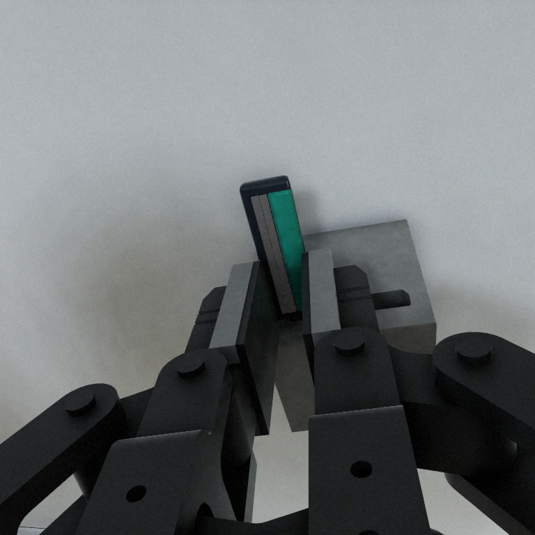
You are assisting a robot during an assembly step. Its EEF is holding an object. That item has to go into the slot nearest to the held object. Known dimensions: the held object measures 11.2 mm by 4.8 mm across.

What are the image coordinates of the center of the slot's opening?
(303, 311)
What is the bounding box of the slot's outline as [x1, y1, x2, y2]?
[281, 301, 326, 322]
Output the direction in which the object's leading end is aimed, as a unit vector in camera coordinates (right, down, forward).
[0.22, 0.79, 0.58]
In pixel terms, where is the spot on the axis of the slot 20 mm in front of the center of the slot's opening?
(291, 260)
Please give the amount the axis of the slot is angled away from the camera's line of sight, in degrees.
39.3°
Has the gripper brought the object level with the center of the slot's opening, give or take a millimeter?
no
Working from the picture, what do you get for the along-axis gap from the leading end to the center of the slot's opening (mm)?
4.2 mm
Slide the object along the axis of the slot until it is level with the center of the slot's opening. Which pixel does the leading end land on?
(299, 323)
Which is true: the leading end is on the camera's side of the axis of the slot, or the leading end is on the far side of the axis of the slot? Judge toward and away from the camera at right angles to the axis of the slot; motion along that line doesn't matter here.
camera's side
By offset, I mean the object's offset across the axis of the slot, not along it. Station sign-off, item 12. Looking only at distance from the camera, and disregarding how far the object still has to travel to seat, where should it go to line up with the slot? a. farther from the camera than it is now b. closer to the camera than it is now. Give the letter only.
a
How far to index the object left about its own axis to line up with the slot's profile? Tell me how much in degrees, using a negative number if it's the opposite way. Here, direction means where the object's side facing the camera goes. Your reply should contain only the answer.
-1.9
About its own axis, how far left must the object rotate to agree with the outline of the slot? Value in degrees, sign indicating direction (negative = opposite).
-1.9
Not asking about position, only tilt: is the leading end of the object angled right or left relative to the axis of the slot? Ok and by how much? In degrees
0.0°
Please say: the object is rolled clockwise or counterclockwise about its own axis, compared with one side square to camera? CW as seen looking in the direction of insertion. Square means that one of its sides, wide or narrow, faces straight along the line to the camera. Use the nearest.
clockwise
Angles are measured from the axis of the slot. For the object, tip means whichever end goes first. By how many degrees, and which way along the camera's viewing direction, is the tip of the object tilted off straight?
10.0° toward the camera
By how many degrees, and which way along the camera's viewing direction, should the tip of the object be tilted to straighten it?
10.0° away from the camera
